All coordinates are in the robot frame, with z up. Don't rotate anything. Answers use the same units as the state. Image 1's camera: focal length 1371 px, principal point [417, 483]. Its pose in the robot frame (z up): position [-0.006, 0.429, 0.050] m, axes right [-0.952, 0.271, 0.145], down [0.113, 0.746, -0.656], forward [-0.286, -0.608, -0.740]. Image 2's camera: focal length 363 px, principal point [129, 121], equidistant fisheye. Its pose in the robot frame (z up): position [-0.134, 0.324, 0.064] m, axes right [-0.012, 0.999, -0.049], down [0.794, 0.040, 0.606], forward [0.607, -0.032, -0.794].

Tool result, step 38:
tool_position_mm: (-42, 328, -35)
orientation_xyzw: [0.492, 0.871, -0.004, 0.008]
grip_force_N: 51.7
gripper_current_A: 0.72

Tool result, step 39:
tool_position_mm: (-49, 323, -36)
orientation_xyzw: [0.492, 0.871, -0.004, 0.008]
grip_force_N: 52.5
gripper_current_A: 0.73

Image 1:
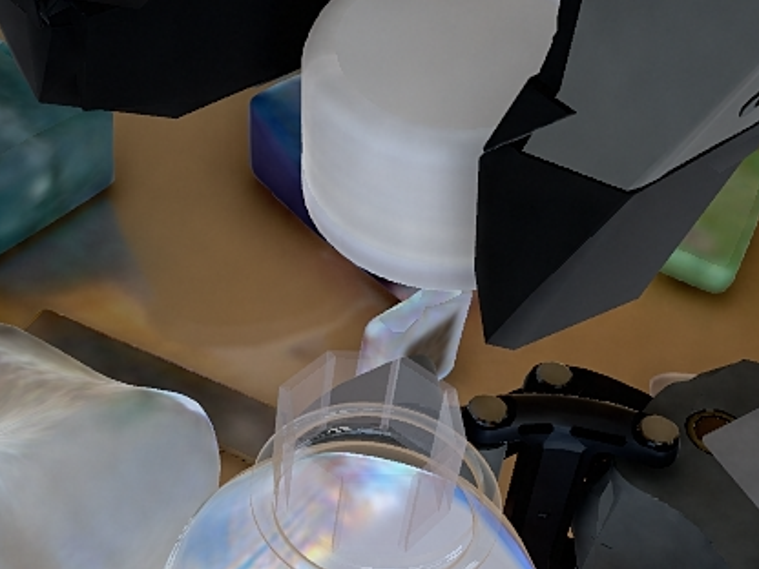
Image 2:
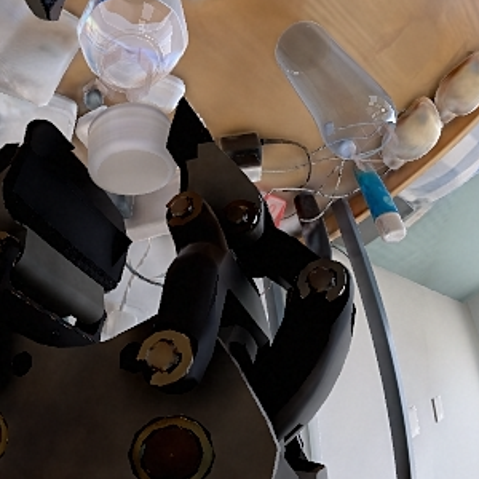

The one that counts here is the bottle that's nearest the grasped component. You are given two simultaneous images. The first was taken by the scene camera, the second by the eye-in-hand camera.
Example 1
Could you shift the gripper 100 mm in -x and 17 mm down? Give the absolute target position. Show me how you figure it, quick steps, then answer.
Now at (-49, 323, -36)
Move by (-100, 0, -17)
x: -49 - 100 = -149
y: 323 + 0 = 323
z: -36 - 17 = -53
Answer: (-149, 323, -53)

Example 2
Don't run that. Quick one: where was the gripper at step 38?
(-42, 328, -35)

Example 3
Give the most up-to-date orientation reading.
[0.492, 0.871, -0.004, 0.008]

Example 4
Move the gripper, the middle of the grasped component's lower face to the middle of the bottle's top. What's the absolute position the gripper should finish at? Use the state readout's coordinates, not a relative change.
(-47, 319, -74)
